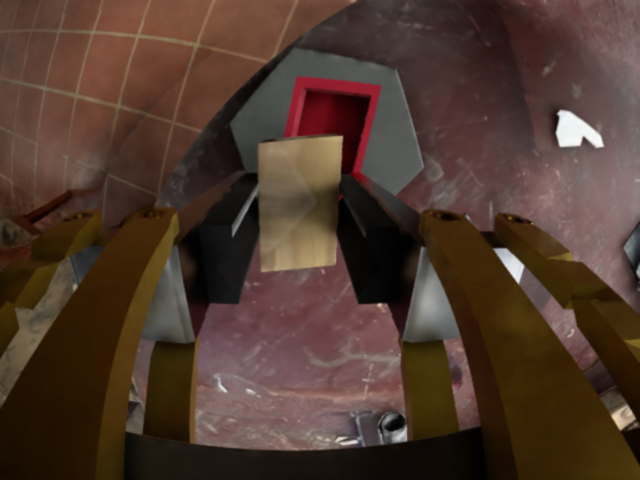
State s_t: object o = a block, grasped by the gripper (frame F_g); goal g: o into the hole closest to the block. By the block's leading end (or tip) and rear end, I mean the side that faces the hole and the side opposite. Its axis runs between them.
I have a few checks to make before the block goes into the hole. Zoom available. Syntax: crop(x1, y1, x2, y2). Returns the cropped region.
crop(150, 30, 420, 300)
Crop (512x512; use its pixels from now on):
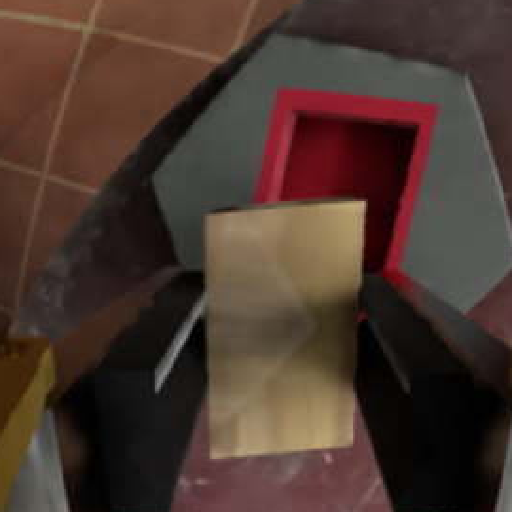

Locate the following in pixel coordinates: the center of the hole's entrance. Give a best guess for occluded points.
(331, 212)

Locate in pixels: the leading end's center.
(281, 305)

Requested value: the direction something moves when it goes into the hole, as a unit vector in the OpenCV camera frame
[0.11, -0.36, 0.93]

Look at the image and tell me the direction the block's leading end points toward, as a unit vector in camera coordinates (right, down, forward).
[-0.07, -0.36, 0.93]

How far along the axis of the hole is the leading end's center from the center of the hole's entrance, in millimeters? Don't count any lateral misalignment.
Can't tell exactly from nearly end-on: about 21 to 39 mm. A side view would settle it.

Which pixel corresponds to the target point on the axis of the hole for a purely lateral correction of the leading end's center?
(320, 218)

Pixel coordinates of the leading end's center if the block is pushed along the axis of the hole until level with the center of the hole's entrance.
(297, 286)

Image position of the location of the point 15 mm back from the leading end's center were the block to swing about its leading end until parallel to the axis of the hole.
(269, 320)

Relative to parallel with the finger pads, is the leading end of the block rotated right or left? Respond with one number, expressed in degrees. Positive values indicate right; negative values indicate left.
0

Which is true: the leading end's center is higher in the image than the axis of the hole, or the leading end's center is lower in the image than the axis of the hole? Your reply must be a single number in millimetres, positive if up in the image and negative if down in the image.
-21

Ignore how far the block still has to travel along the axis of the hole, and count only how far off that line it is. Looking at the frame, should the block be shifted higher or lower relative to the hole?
Higher

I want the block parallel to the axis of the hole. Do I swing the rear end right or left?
Left

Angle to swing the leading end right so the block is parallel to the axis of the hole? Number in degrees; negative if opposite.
+10

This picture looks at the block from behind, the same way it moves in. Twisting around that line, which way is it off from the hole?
Counterclockwise.

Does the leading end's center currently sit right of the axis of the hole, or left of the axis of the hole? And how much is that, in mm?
9 mm left

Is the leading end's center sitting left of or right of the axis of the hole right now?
Left
